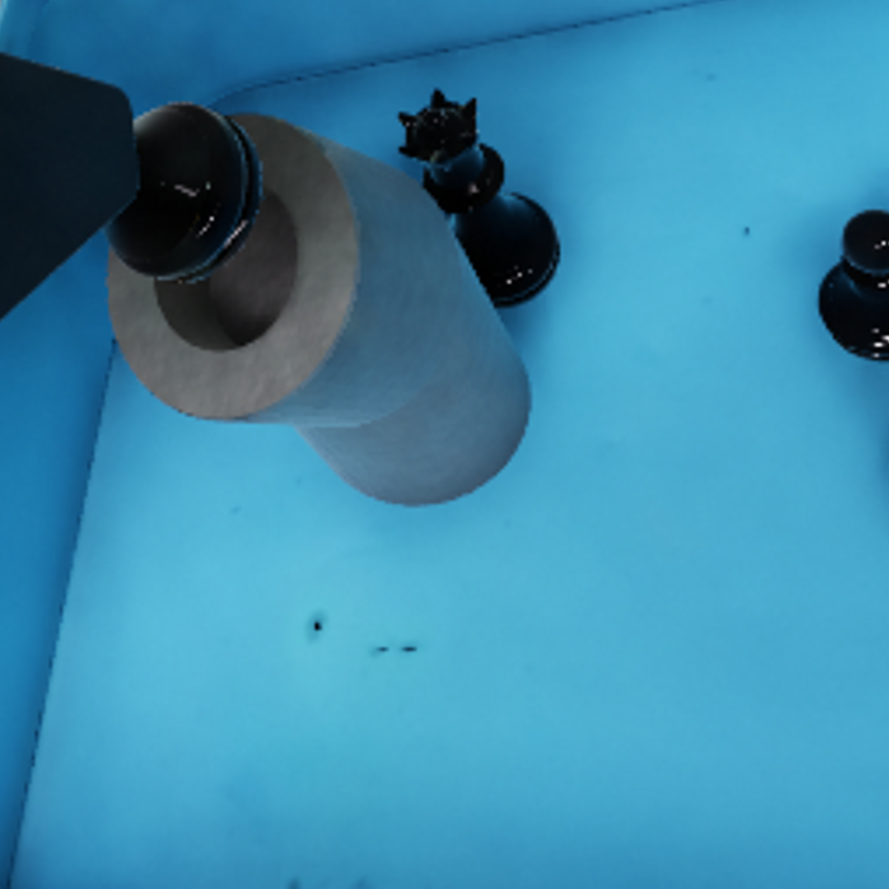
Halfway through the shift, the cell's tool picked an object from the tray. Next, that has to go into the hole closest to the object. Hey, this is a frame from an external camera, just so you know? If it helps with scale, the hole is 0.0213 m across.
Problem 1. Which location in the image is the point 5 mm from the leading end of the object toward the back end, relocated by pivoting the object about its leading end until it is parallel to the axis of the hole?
(172, 190)
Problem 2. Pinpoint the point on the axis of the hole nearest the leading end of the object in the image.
(168, 249)
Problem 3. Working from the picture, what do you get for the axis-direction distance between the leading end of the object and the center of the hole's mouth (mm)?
10.6 mm
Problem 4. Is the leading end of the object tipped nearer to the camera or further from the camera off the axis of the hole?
Nearer
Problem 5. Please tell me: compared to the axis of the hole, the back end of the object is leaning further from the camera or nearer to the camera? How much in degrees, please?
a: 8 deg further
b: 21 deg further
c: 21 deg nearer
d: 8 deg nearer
a
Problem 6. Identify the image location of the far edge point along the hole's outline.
(157, 243)
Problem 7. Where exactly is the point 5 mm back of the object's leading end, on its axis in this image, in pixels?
(167, 188)
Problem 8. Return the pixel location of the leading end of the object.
(199, 198)
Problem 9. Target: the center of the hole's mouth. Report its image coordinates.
(223, 262)
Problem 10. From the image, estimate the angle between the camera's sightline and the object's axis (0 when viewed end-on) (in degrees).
46 deg
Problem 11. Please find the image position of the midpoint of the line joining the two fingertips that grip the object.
(78, 158)
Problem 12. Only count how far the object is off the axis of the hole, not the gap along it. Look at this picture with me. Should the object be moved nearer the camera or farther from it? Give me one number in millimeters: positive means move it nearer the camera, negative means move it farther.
-2.3 mm
